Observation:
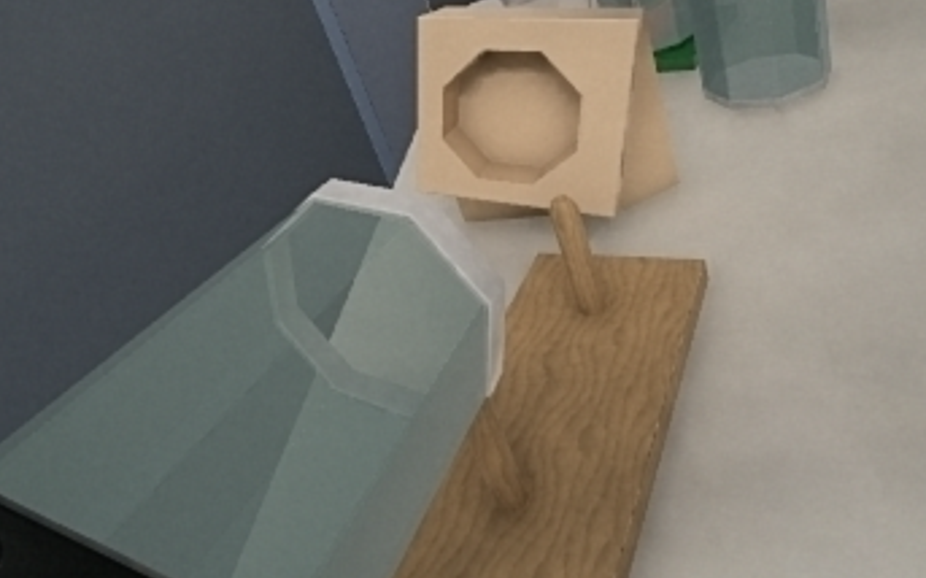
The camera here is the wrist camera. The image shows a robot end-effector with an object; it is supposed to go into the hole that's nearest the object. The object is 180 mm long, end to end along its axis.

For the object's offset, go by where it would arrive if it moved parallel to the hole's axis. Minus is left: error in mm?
6.3 mm
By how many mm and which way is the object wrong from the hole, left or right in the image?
6.3 mm right
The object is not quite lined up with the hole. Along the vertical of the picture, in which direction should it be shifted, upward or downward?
Upward
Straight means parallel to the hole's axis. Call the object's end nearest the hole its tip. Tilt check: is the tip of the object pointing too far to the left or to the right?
right
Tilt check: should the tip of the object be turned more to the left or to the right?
left
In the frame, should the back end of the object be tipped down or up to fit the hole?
up
